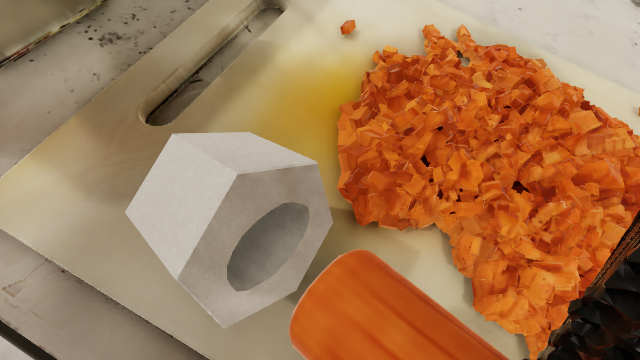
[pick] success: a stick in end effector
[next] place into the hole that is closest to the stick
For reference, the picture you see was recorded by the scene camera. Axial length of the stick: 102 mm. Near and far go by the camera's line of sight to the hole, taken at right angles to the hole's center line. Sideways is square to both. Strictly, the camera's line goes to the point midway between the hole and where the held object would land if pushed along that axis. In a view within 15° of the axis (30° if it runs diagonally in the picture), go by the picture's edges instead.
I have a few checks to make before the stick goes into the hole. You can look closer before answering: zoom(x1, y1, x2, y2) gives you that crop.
zoom(170, 110, 420, 360)
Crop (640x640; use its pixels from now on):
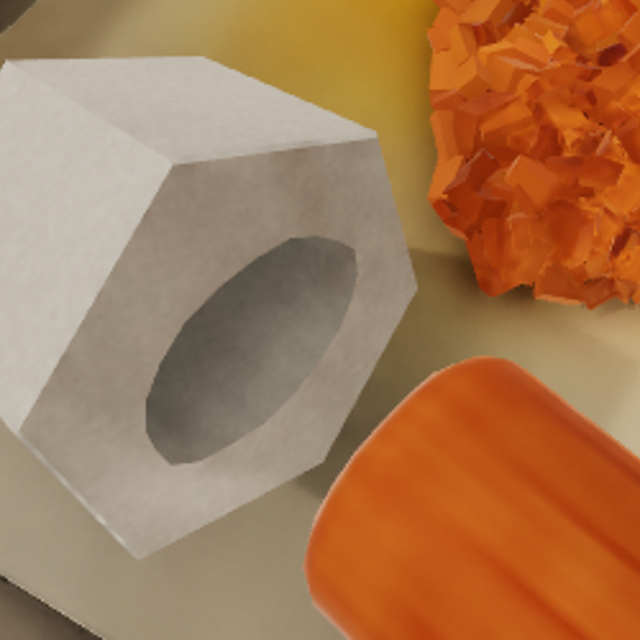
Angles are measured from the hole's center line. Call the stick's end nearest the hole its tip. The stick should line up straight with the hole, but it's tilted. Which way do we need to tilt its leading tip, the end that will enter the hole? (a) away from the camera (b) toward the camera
a
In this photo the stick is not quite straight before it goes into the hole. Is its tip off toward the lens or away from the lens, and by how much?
Toward the lens, 8°
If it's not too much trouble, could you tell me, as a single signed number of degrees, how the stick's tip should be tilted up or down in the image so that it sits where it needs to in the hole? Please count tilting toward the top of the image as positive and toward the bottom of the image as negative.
-2°
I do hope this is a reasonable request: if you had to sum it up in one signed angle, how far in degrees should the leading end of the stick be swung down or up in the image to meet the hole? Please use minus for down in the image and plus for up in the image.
-2°
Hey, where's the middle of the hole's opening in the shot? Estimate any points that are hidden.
(262, 343)
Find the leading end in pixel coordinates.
(387, 449)
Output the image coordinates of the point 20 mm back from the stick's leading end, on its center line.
(571, 606)
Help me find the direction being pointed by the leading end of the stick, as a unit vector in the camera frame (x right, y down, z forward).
[-0.73, -0.44, 0.52]
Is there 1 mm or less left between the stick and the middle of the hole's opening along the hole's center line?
no
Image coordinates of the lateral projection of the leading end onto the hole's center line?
(393, 445)
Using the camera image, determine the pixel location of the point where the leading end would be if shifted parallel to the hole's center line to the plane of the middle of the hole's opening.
(256, 346)
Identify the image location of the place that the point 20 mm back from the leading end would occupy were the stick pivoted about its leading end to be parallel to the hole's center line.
(572, 594)
